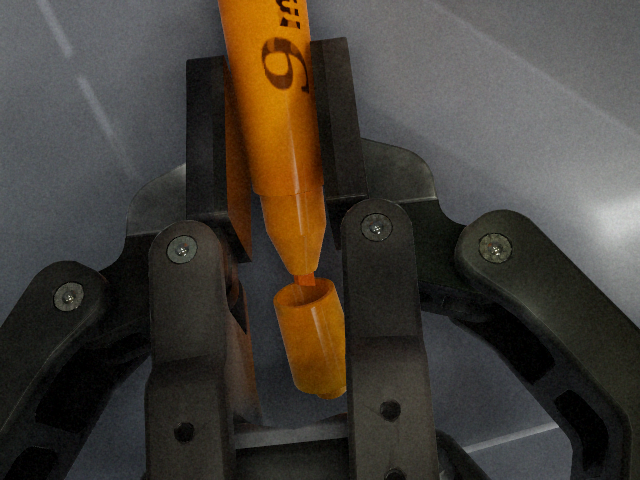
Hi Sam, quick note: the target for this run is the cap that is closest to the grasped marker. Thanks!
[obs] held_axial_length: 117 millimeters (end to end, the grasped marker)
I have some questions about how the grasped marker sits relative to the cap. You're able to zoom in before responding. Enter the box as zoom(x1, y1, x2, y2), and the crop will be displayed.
zoom(200, 130, 400, 330)
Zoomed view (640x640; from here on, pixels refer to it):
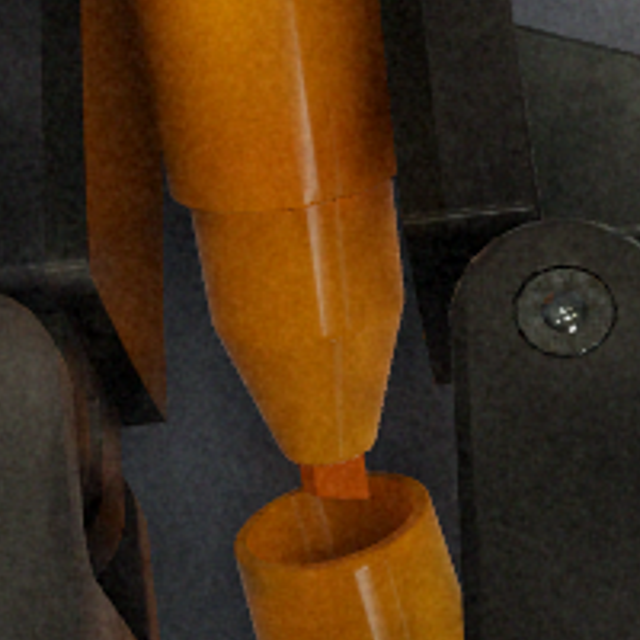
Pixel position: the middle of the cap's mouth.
[330, 519]
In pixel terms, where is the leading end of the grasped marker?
[344, 504]
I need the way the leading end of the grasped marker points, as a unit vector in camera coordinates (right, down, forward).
[0.13, 0.92, 0.37]
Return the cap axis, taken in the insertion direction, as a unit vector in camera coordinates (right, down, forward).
[0.25, 0.90, 0.37]
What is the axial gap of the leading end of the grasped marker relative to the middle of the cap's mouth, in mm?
4.1 mm
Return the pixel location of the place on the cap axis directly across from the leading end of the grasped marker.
[317, 474]
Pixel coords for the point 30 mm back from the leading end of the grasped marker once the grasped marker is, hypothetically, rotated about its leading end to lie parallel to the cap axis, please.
[234, 128]
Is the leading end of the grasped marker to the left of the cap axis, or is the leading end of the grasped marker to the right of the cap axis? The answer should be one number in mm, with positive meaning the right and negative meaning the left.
1.3
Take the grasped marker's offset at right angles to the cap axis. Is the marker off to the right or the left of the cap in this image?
The right
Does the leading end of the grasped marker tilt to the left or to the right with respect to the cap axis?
left
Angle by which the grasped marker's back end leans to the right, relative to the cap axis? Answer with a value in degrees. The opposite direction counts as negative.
7
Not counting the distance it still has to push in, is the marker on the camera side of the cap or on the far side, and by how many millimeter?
On the camera side, 6.6 mm.
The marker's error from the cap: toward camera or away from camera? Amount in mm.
Toward camera, 6.6 mm.
